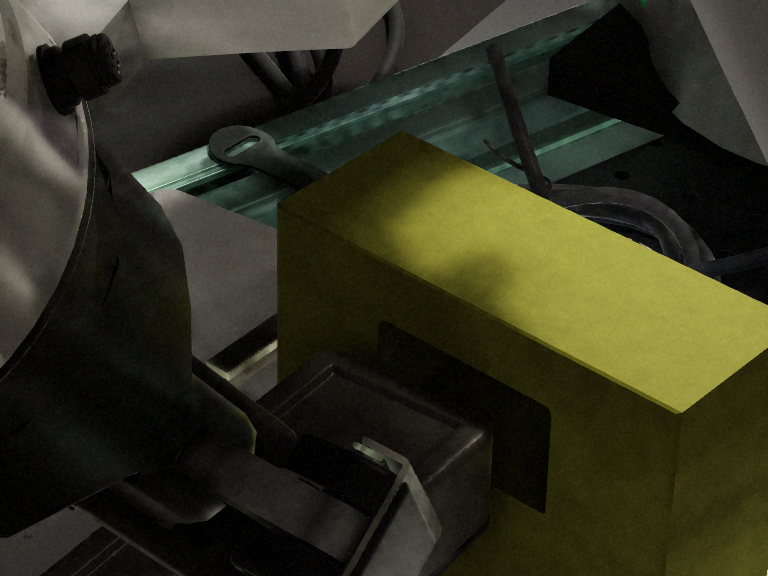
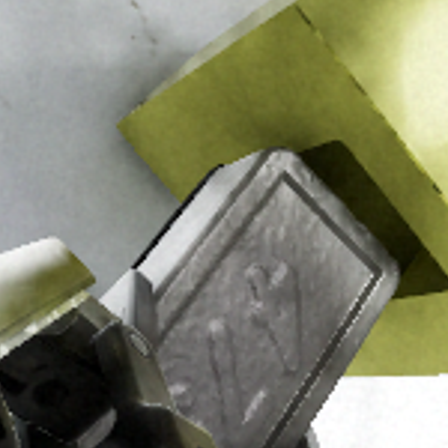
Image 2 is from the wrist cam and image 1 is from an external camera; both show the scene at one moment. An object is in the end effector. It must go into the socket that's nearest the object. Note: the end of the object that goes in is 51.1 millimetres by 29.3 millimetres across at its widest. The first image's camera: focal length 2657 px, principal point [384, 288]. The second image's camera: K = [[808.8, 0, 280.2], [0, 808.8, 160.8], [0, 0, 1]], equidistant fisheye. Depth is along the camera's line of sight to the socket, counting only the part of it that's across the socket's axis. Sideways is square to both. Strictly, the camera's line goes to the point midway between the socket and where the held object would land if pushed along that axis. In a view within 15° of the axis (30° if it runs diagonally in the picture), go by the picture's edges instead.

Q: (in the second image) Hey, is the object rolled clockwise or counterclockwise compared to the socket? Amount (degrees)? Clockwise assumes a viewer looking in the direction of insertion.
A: 0°
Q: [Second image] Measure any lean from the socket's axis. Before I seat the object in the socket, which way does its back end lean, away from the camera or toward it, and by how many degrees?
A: Away from the camera, by 3 degrees.
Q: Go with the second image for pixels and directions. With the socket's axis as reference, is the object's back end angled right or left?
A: right
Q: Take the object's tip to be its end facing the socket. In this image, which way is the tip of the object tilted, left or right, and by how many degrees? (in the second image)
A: Left, 4 degrees
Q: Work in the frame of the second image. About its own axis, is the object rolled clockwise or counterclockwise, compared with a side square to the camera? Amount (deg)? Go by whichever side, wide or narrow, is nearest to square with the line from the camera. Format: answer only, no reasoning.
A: clockwise, 22°
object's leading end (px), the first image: [413, 426]
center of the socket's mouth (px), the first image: [459, 414]
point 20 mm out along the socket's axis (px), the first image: [402, 454]
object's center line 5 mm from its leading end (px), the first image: [400, 438]
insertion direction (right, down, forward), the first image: [0.66, -0.42, 0.62]
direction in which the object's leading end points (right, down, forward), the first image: [0.59, -0.48, 0.65]
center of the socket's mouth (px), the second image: [362, 225]
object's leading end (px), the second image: [314, 210]
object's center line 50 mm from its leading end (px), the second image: [207, 363]
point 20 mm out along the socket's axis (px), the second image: [321, 279]
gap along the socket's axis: 4 mm
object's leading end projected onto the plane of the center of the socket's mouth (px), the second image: [322, 200]
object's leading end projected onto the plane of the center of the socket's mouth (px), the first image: [423, 419]
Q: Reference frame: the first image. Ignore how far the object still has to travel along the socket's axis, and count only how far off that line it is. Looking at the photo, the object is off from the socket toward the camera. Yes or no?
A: No
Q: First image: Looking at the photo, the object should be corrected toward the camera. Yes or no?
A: Yes
